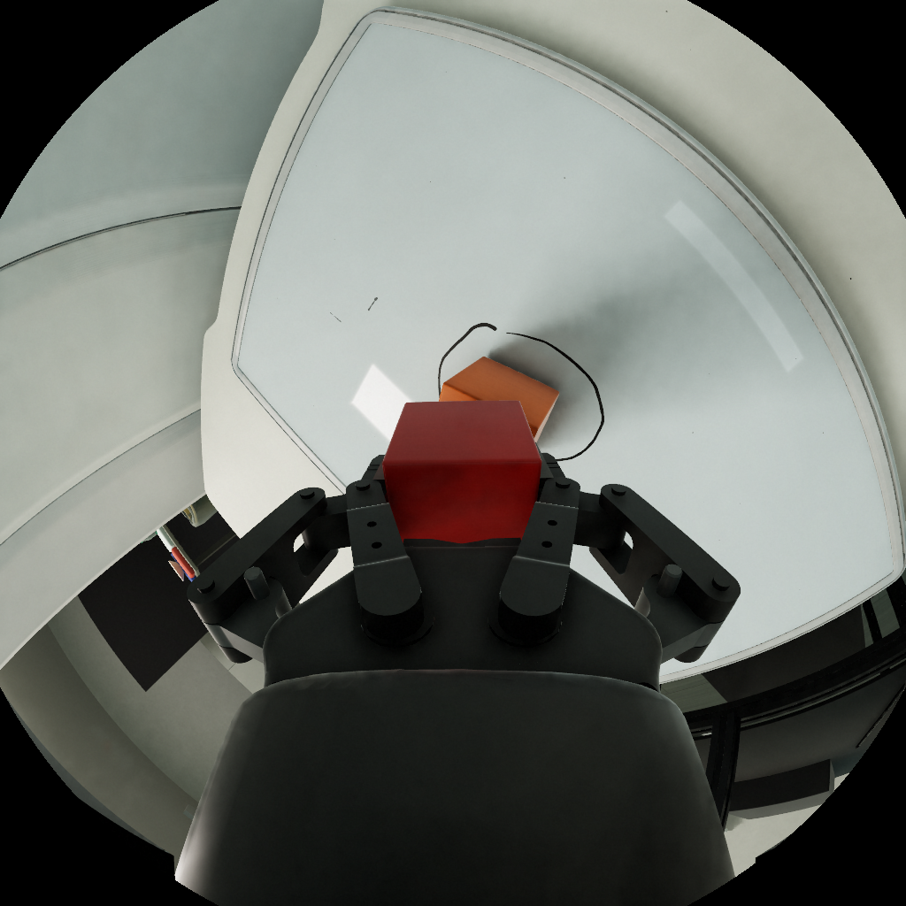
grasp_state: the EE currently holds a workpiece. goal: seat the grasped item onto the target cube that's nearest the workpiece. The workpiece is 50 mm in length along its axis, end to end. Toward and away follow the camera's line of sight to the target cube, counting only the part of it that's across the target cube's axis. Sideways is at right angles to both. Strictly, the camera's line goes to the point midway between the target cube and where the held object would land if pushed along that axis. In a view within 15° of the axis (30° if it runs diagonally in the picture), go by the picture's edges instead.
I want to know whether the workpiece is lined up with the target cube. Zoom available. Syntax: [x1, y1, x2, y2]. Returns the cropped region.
[260, 240, 590, 570]
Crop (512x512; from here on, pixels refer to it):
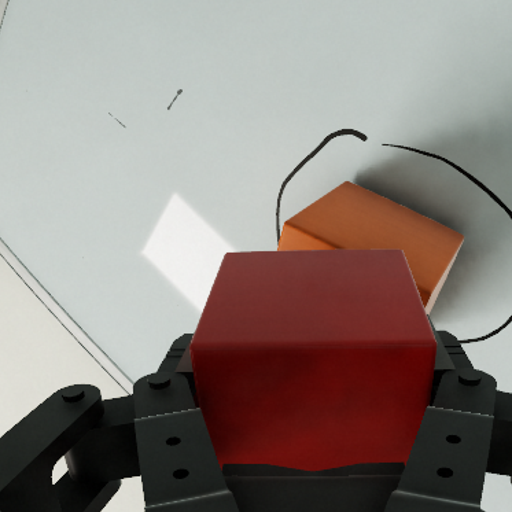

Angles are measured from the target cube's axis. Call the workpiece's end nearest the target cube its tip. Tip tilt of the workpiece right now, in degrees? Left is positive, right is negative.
+20°

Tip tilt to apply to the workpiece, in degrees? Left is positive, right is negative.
-20°

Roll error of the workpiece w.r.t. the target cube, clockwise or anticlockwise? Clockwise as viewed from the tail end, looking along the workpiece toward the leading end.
anticlockwise

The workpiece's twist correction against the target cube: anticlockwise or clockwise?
The twist correction is clockwise.

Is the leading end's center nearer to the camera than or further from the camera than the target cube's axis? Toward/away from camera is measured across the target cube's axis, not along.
nearer

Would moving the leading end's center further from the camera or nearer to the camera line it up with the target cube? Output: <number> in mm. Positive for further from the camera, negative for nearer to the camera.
3.8

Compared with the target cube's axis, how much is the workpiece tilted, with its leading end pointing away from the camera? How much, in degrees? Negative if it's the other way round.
16
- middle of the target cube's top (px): (332, 319)
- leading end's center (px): (315, 326)
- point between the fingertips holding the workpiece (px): (315, 351)
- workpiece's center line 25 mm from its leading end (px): (315, 375)
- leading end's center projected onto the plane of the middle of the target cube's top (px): (332, 307)
